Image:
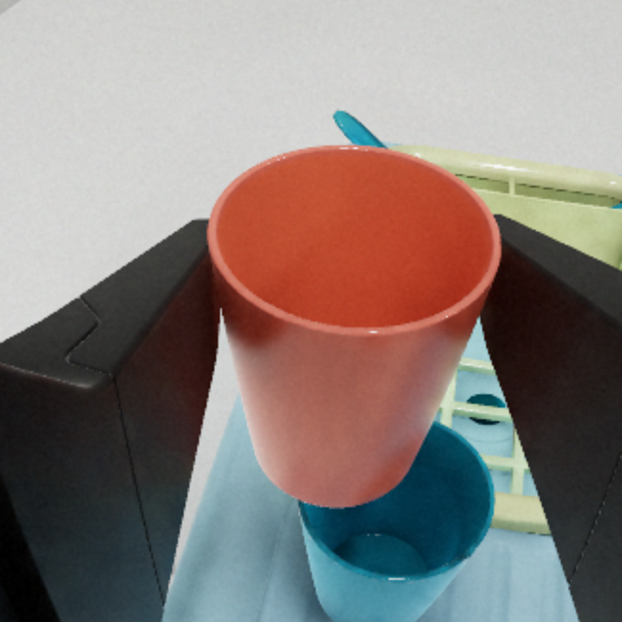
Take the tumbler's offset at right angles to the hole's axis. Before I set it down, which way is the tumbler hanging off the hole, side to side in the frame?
Left

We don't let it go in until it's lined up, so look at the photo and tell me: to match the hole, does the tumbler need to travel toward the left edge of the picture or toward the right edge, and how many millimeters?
Toward the right edge, 14 mm

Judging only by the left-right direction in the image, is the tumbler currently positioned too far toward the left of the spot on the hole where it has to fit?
Yes
